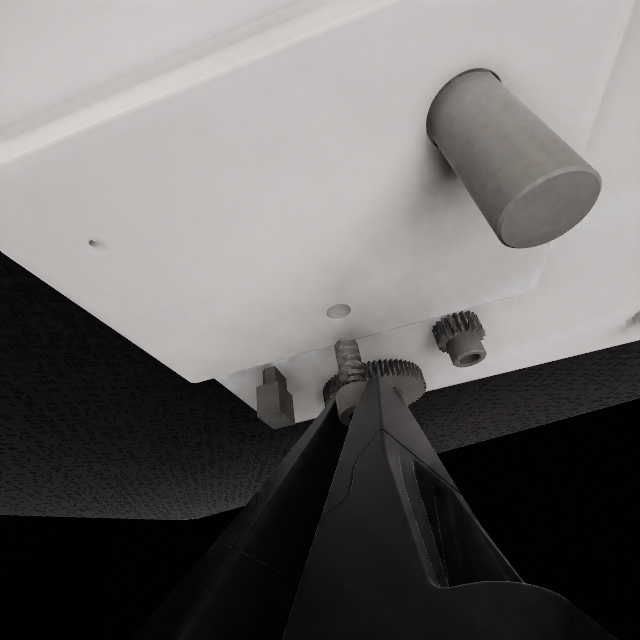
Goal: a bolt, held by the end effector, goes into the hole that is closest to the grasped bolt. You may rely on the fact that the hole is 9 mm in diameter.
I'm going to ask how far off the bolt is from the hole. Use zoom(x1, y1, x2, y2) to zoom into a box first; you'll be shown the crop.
zoom(250, 260, 410, 420)
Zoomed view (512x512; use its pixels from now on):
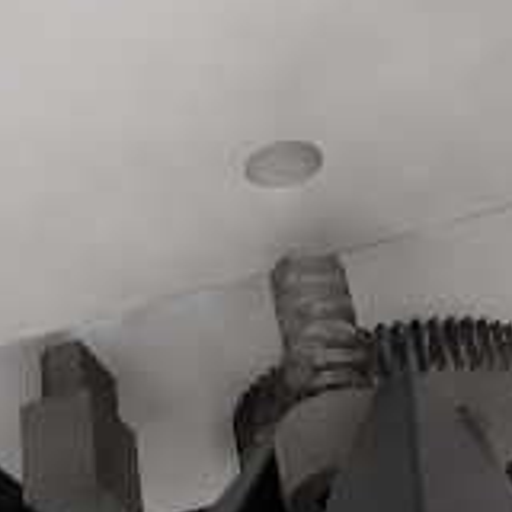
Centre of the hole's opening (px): (284, 166)
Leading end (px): (306, 273)
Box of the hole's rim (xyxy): [246, 142, 321, 189]
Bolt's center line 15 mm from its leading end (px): (330, 383)
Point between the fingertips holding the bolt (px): (366, 424)
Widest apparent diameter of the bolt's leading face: 76 px
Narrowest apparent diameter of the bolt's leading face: 50 px
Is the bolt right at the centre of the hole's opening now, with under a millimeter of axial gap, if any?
No
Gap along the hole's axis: 15 mm
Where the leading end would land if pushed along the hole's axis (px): (283, 166)
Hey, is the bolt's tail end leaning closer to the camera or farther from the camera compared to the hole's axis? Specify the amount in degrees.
11° closer
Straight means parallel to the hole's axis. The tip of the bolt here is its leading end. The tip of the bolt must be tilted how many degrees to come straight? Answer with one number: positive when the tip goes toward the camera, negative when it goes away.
+11°
